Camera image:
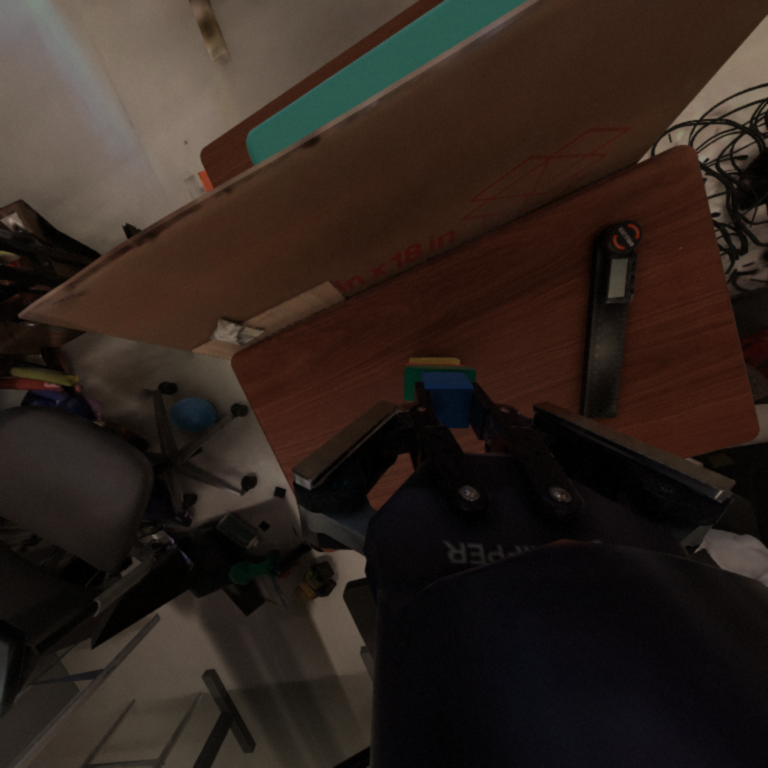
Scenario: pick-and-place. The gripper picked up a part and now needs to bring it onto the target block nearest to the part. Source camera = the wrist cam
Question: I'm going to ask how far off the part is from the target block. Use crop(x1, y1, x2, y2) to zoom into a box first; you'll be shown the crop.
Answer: crop(360, 310, 520, 470)
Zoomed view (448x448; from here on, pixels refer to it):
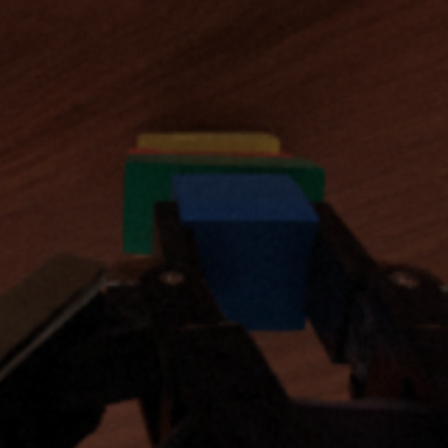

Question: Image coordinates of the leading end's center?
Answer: (226, 224)

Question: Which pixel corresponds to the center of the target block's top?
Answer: (221, 212)

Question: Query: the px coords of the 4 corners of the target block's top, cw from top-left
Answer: (124, 161), (327, 166), (319, 262), (121, 254)

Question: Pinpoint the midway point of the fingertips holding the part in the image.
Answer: (234, 237)

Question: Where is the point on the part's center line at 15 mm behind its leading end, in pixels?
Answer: (236, 250)

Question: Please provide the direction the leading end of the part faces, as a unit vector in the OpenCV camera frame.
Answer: [0.05, -0.40, 0.91]

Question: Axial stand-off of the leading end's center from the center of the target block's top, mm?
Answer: Can't tell exactly when looking along the axis: probably 18 to 40 mm. A look from the side would help.

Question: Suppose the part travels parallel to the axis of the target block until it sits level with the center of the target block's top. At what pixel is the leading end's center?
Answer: (216, 206)

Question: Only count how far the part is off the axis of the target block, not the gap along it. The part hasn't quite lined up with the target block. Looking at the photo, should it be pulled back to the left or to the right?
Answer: It should be pulled back to the right.

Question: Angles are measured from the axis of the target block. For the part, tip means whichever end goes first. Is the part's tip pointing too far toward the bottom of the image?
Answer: No

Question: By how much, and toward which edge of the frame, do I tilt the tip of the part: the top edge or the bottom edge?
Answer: 14° toward the bottom edge

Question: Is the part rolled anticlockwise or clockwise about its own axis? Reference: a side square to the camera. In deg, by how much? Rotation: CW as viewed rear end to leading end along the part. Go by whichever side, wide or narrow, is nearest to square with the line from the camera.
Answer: 23° clockwise
